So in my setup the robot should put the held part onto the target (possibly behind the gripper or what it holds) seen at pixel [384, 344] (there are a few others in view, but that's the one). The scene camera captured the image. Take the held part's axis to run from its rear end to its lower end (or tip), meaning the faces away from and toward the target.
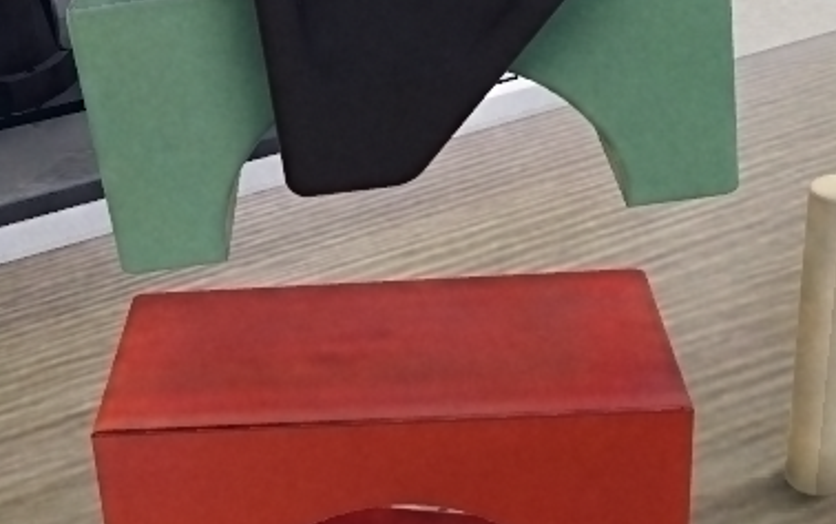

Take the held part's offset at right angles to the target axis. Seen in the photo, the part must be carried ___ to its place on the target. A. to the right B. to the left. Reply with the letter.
B

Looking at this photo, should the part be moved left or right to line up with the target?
It should be moved left.

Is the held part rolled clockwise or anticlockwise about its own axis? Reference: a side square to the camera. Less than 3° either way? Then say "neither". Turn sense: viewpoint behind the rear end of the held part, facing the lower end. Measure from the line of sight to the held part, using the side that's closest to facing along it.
neither

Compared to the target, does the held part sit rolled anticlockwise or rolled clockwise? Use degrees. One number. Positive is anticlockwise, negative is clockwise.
+0.4

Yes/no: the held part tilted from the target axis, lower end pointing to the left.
no

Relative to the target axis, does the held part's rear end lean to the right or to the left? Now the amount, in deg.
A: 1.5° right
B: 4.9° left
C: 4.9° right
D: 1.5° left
B

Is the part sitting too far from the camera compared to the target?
Yes

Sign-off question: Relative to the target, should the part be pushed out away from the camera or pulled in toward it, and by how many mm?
In toward the camera, 8 mm

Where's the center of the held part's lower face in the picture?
(416, 176)

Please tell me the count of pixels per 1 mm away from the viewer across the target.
4.8

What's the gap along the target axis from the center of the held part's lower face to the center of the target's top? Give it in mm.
16 mm

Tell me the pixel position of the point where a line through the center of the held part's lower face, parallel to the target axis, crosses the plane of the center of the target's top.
(422, 308)
